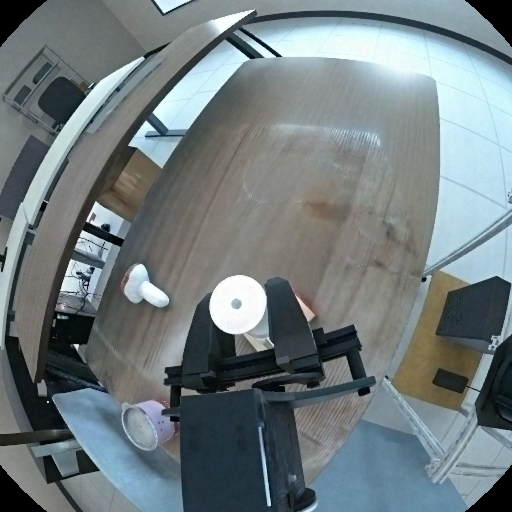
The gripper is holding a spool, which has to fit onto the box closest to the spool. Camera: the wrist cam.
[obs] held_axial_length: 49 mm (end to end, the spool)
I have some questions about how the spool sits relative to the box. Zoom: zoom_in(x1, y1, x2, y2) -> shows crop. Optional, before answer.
zoom_in(190, 190, 400, 400)
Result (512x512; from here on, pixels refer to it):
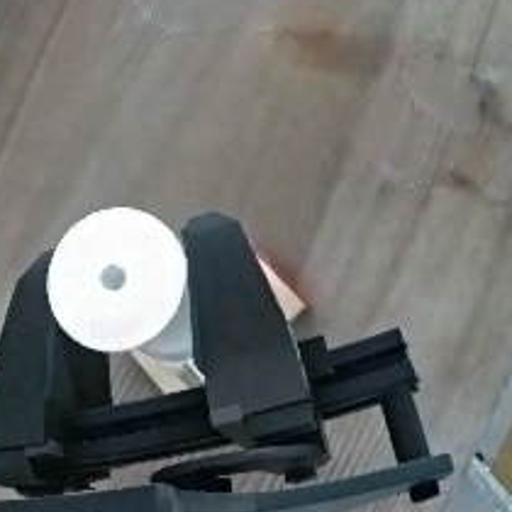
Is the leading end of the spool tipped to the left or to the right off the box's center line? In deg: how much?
left, 3 degrees
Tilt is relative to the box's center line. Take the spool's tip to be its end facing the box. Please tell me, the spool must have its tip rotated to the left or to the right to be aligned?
To the right.
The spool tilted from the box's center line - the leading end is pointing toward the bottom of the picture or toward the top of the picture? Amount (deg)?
down, 7 degrees
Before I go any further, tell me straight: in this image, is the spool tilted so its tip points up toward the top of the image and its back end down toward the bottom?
No
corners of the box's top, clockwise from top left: (115, 335), (232, 223), (308, 302), (182, 416)
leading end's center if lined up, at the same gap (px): (134, 322)
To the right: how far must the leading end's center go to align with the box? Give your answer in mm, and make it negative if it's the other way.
-12.2
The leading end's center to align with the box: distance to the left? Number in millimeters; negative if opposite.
12.2
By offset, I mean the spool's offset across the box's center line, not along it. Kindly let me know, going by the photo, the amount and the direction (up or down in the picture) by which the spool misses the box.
Up, 3.8 mm
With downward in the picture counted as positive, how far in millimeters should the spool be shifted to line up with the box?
+3.8 mm
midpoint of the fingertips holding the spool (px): (138, 260)
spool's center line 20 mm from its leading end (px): (154, 299)
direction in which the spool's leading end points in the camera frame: [0.28, 0.38, 0.88]
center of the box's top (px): (208, 321)
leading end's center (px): (175, 309)
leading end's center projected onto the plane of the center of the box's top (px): (235, 311)
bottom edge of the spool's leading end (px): (173, 362)
